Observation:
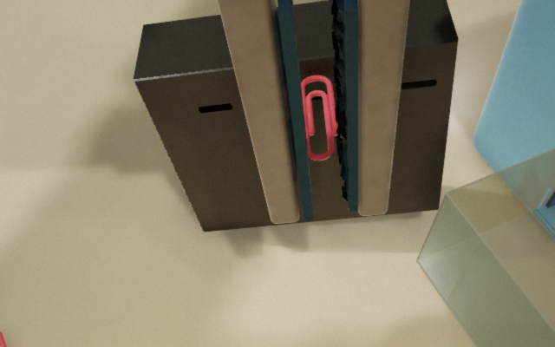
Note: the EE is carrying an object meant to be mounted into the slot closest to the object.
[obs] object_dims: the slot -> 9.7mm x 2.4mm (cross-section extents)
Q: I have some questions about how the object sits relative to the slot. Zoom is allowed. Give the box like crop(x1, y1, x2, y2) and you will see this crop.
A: crop(220, 20, 410, 210)
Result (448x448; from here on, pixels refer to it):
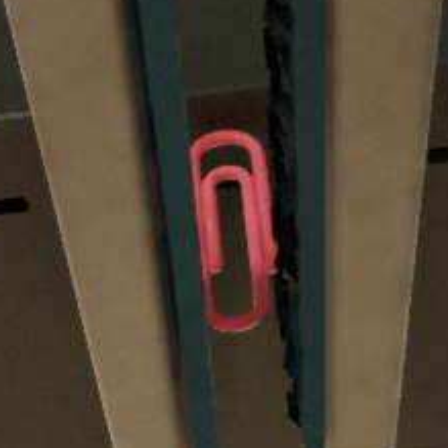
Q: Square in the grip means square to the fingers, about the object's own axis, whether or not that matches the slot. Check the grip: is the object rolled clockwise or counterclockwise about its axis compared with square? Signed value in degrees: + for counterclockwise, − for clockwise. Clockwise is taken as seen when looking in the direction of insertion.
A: 1.6
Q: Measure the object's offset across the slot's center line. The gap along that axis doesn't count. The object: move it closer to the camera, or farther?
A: Farther
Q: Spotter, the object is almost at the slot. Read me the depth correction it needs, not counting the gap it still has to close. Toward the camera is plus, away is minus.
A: -8.1 mm
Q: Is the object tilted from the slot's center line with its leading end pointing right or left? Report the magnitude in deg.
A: 1.0° left
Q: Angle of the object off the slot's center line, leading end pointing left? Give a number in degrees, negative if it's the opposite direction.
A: 1.0
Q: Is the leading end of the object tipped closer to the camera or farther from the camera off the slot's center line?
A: farther
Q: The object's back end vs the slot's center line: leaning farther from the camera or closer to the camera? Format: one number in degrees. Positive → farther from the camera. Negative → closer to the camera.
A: -4.2
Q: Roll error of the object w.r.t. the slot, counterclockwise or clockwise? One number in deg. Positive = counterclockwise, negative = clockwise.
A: -0.8
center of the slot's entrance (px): (224, 180)
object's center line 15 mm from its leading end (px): (232, 225)
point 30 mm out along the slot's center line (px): (240, 392)
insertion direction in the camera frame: [-0.02, -0.79, 0.61]
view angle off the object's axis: 39.2°
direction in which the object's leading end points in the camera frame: [-0.03, -0.74, 0.67]
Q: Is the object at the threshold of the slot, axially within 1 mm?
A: yes
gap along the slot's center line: 0.7 mm
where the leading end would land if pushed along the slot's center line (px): (222, 128)
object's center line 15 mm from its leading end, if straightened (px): (230, 233)
